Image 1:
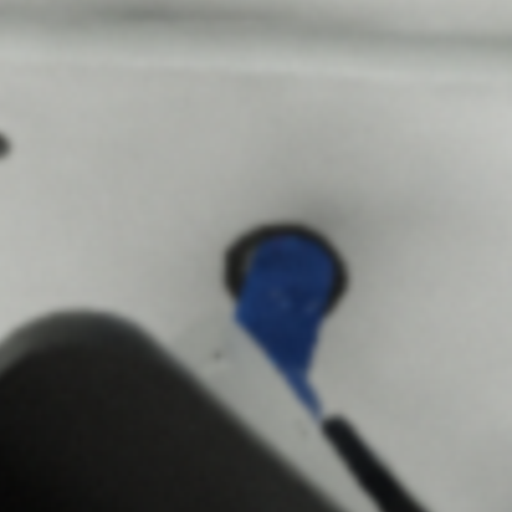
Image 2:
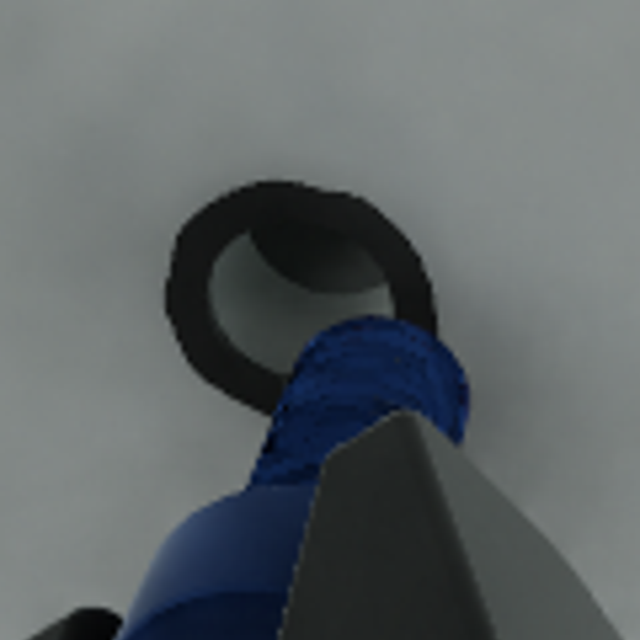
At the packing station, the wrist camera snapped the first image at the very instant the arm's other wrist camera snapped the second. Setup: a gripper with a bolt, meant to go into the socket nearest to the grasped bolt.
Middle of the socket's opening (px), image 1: (285, 274)
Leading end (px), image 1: (292, 267)
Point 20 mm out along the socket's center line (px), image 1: (254, 406)
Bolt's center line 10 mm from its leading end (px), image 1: (274, 333)
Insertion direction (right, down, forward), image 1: [0.12, -0.62, 0.78]
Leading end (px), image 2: (380, 392)
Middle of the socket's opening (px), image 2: (299, 305)
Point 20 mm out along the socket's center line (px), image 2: (215, 527)
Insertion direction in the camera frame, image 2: [0.15, -0.45, 0.88]
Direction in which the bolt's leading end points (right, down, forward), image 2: [0.16, -0.43, 0.89]
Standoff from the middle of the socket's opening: 4.5 mm
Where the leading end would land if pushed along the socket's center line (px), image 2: (394, 346)
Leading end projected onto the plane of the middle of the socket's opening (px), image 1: (299, 239)

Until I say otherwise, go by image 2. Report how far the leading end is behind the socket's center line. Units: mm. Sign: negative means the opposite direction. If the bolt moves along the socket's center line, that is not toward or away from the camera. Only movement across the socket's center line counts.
0.5

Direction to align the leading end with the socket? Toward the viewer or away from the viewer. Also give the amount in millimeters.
0.5 mm toward

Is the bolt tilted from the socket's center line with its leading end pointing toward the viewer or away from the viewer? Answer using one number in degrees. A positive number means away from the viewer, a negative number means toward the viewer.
2
